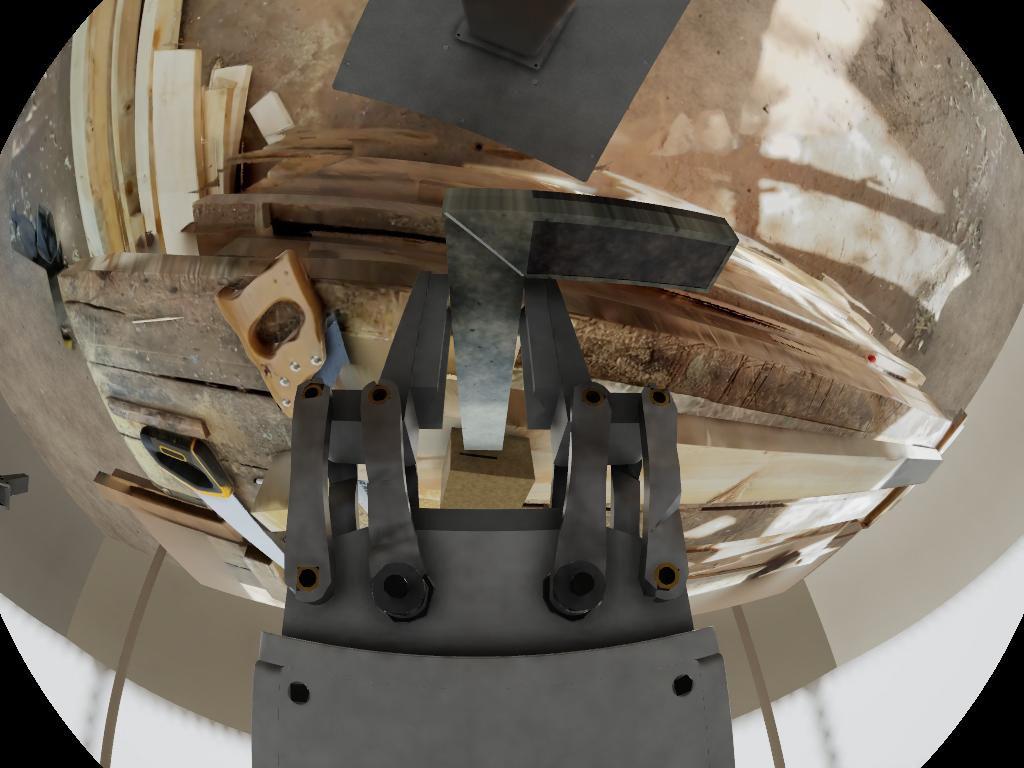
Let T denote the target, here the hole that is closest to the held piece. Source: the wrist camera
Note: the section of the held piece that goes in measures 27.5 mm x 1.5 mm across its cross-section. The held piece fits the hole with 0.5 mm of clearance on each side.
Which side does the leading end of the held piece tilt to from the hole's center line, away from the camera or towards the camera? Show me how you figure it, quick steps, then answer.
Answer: If it were straight, the held piece would be seen about 44° from end-on
It's seen about 21° from end-on
Its back end leans 44 - 21 = 23° towards the camera, so its leading end points away from the camera
Final answer: Away

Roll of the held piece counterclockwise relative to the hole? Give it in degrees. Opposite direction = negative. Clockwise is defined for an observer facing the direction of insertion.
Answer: 1

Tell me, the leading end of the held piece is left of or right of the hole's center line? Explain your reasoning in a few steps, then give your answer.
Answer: Leading end at (483, 449), hole at (478, 455)
Gap along the axis ≈ 8.5 mm
Pushed straight in, it lands at (480, 456)
Its miss has a component of 2.5 px right
Scale that way ≈ 1.35 px/mm
Offset = 2.5 / 1.35 = 1.9 mm
Final answer: Right

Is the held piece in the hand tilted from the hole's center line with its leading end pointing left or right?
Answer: Right

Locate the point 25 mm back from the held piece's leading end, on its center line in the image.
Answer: (483, 435)

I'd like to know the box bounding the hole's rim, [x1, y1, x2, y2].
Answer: [459, 452, 497, 459]

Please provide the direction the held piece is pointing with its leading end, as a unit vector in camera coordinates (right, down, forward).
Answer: [-0.07, 0.51, 0.86]

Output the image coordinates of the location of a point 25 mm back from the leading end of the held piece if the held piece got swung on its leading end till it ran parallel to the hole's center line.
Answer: (491, 425)

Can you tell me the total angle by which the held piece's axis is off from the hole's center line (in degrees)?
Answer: 24
